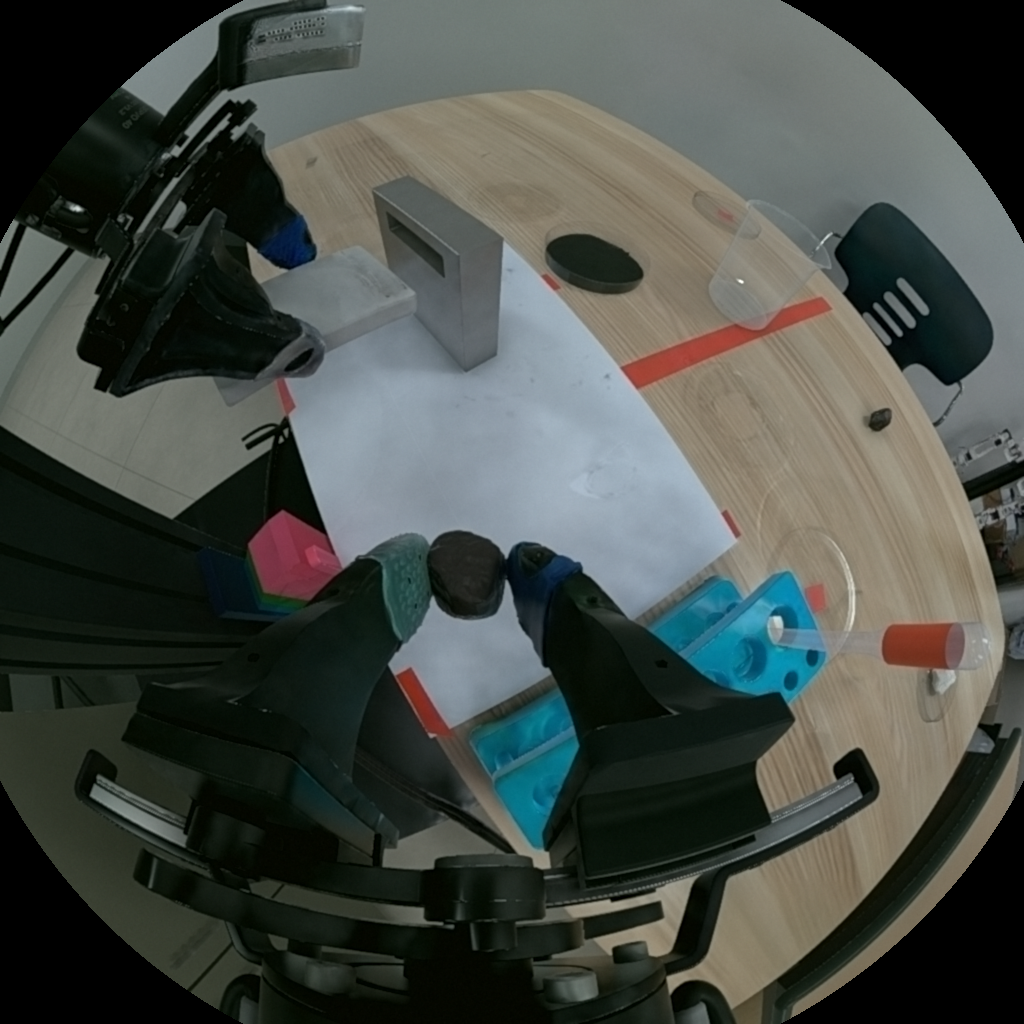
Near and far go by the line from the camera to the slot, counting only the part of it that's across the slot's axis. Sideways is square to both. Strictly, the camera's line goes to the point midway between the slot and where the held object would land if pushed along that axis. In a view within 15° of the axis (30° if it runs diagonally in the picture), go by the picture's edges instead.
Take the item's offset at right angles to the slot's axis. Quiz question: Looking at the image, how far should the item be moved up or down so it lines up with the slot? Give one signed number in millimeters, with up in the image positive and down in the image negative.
+11 mm
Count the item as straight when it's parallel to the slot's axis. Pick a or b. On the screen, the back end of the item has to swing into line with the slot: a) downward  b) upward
a
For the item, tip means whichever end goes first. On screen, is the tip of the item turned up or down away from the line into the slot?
down
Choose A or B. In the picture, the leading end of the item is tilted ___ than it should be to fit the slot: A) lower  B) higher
A
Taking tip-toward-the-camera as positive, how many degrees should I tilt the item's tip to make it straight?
11 degrees
